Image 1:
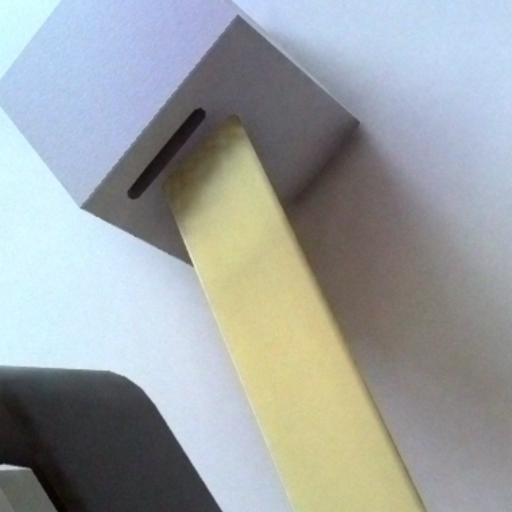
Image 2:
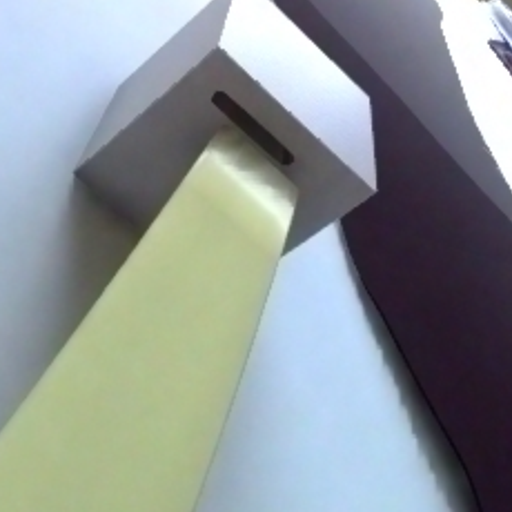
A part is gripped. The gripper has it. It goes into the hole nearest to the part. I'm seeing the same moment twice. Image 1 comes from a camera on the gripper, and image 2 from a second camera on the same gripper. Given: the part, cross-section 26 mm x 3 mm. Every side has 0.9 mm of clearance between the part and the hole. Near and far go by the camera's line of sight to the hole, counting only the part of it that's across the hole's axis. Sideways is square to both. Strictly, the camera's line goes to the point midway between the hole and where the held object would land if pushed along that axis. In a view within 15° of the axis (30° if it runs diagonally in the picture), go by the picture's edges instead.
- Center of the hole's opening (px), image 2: (253, 129)
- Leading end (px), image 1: (199, 151)
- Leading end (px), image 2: (259, 160)

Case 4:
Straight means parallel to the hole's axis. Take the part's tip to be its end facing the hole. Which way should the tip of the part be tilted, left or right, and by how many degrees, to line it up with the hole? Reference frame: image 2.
Left, 6 degrees

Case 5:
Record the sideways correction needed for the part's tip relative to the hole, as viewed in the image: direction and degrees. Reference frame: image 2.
Left, 6°

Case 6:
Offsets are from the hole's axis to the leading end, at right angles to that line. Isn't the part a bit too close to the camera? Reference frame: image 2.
No
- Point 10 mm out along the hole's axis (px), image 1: (187, 178)
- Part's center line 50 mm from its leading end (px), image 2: (215, 253)

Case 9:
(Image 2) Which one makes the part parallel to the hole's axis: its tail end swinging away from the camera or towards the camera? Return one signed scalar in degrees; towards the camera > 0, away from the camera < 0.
-12

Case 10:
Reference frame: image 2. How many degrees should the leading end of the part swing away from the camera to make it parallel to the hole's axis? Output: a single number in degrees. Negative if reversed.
-12
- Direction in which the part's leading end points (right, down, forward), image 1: [-0.36, -0.79, 0.50]

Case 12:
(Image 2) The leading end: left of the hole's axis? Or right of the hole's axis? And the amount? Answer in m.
Right, 0.0029 m
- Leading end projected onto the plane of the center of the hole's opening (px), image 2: (261, 150)
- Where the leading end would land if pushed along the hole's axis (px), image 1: (188, 140)
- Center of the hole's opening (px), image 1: (166, 154)

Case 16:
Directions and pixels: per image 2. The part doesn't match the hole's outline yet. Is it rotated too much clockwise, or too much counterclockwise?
It's rotated too much counterclockwise.

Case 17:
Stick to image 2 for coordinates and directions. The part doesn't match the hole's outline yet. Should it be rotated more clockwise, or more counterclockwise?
It should be rotated more clockwise.
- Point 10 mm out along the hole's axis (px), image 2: (249, 151)
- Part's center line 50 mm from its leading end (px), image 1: (267, 306)
